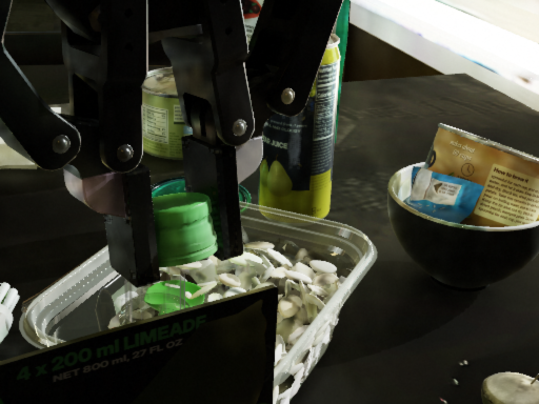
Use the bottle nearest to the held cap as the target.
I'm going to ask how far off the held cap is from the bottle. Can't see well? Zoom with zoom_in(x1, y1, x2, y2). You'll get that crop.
zoom_in(100, 170, 270, 340)
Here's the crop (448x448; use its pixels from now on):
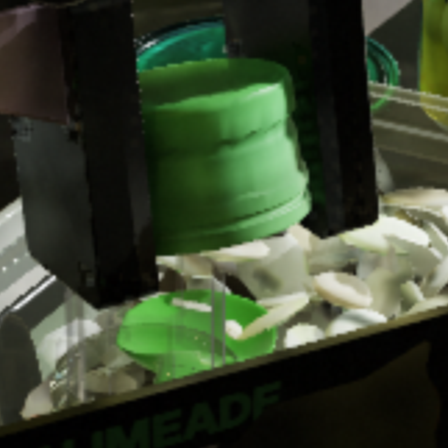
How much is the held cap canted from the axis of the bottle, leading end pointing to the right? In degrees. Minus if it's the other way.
9
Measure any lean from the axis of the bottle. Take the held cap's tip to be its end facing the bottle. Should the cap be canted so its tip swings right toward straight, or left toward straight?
Left
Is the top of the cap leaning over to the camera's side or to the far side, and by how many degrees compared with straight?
To the far side, 13 degrees.
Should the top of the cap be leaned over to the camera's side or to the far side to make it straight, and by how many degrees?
To the camera's side, 13 degrees.
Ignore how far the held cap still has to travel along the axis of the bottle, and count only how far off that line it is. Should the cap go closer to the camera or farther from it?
Farther
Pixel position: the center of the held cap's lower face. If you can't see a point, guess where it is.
x=207, y=223
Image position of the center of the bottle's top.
x=145, y=281
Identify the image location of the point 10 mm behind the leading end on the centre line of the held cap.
x=194, y=143
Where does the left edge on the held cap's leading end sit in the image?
x=103, y=240
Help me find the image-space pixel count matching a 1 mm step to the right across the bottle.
8.3
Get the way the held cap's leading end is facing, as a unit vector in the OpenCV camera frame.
[0.14, 0.96, 0.22]
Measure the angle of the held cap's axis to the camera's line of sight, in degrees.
75
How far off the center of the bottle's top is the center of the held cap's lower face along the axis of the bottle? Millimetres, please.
9.4 mm
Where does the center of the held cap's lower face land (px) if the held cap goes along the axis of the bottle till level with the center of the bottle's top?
x=208, y=291
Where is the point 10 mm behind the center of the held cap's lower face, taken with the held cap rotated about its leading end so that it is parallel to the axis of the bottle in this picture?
x=207, y=148
